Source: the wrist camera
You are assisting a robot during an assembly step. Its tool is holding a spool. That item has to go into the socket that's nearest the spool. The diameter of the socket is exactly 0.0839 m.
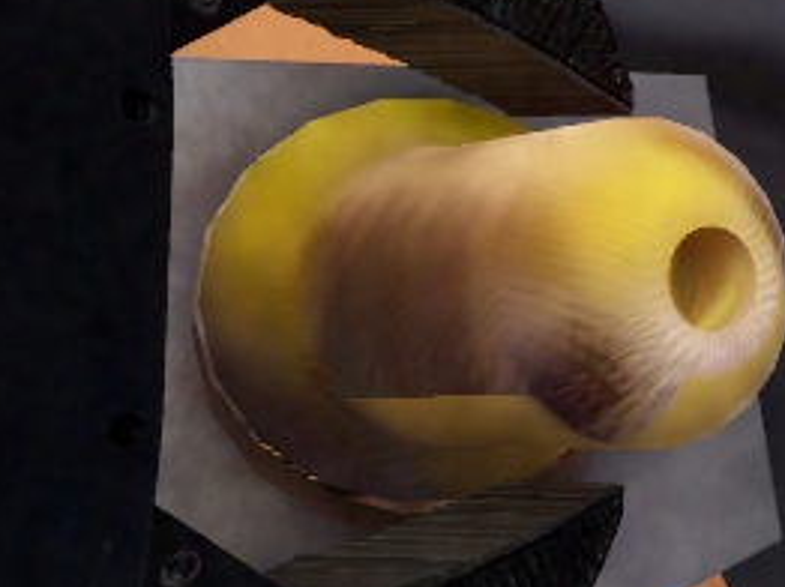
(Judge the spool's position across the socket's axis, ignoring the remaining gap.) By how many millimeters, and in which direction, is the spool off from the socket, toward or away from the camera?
6.8 mm toward the camera
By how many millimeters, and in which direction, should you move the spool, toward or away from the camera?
6.8 mm away from the camera
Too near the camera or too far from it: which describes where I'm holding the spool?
Too near the camera.
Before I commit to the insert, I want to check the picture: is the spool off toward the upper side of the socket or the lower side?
It's off toward the upper side in the picture.
